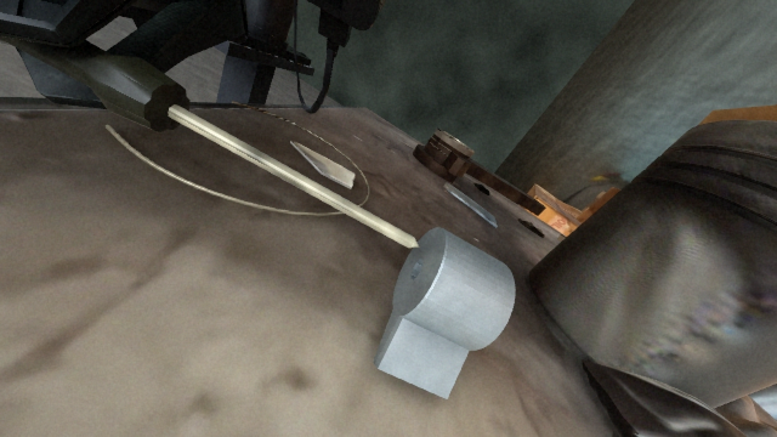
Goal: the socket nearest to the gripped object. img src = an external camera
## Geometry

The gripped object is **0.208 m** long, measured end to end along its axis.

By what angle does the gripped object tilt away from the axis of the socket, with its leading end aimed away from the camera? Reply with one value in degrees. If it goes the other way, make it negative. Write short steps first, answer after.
If it were straight, the gripped object would be seen about 72° from end-on
It's seen about 71° from end-on
Its back end leans 72 - 71 = 1° nearer to the camera, so its leading end points further from the camera
So: 1
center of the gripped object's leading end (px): [419, 246]
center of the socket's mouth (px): [416, 269]
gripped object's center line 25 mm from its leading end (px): [350, 209]
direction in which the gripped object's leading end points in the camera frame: [0.86, 0.48, 0.17]
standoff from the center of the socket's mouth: 2.8 mm
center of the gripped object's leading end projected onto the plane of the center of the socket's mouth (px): [426, 250]
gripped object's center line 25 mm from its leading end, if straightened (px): [350, 209]
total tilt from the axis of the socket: 1 degree
